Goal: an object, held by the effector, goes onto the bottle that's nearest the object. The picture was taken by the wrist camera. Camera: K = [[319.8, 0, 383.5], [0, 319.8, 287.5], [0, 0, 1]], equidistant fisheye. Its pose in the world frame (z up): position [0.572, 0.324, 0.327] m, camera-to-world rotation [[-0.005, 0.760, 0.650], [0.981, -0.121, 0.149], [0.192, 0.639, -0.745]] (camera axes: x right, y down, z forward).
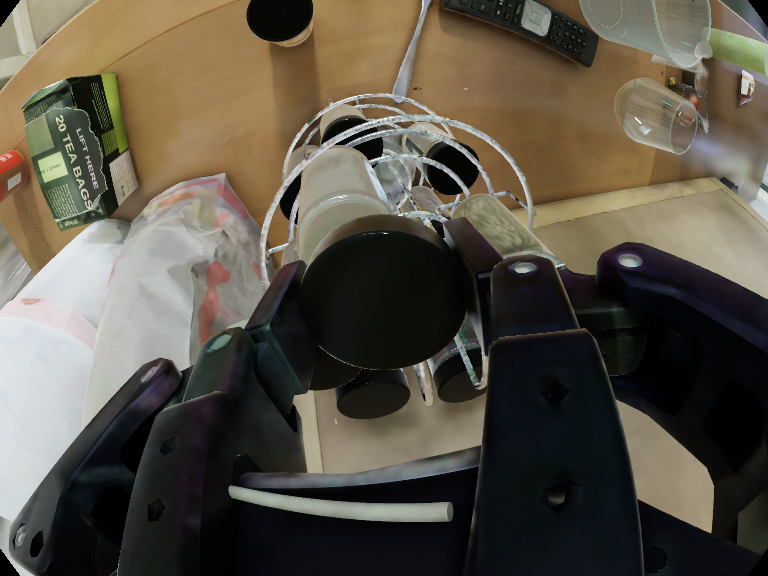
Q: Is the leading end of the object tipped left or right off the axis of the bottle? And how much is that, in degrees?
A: Right, 9.2°

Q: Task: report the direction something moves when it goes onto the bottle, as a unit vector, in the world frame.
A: [0.00, 0.00, -1.00]

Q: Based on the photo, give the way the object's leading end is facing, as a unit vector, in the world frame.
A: [0.14, 0.18, -0.97]

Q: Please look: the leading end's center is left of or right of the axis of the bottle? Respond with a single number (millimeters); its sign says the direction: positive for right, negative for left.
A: +7.4

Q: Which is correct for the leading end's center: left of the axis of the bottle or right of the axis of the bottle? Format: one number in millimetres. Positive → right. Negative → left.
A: +7.4

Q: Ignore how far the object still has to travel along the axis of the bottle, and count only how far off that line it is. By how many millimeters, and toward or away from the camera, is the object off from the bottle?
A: 7.4 mm toward the camera.

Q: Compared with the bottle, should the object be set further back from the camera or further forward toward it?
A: Further back

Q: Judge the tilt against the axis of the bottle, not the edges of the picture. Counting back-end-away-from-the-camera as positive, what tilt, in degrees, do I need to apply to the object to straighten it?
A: 9.9 degrees

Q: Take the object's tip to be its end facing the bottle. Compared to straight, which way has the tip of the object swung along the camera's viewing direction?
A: Away from the camera

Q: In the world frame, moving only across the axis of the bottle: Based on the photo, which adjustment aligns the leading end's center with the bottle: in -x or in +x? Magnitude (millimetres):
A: +x, 8.5 mm
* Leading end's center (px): (383, 287)
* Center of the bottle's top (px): (349, 244)
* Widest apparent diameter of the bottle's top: 105 px
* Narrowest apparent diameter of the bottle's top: 88 px
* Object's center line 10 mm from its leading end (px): (383, 307)
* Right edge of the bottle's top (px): (401, 232)
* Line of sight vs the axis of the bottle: 32.8°
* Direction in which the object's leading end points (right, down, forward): [-0.01, -0.54, 0.84]
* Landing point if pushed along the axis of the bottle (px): (364, 224)
